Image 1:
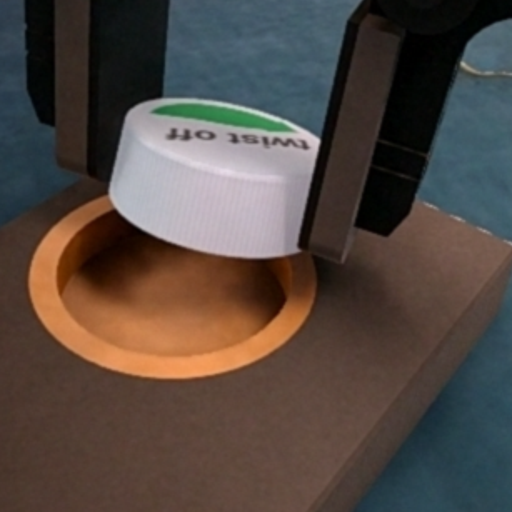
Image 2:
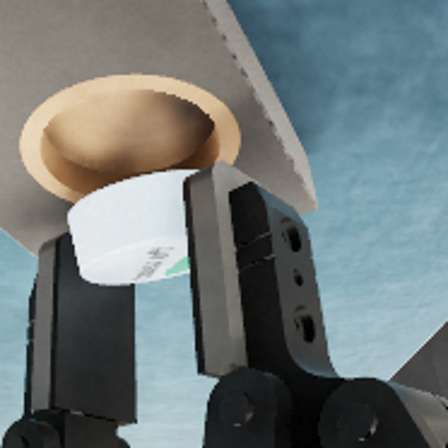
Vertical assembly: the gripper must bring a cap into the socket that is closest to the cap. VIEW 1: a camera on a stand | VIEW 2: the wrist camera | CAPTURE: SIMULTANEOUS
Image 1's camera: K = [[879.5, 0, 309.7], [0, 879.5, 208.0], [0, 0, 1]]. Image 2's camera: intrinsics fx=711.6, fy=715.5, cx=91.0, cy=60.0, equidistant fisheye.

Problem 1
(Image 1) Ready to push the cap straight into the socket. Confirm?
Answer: No. Swing the cap's tail end 9° left and 15° closer to the camera, pivoting on its leading end. Move the cap 5.8 mm left and 6.8 mm closer to the camera. Then push it straight in.
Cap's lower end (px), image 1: [216, 207]
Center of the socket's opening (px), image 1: [176, 269]
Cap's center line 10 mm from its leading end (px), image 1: [229, 148]
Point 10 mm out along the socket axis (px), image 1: [177, 218]
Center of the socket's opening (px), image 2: [130, 151]
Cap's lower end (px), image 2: [149, 203]
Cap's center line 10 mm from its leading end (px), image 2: [160, 250]
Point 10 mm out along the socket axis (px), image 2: [132, 193]
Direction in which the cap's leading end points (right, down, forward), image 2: [-0.17, -0.85, 0.50]
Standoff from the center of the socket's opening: 7.0 mm
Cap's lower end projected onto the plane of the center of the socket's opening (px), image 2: [148, 174]
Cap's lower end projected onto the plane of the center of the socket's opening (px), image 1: [214, 241]

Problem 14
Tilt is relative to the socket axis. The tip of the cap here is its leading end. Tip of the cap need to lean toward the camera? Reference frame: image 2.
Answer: No
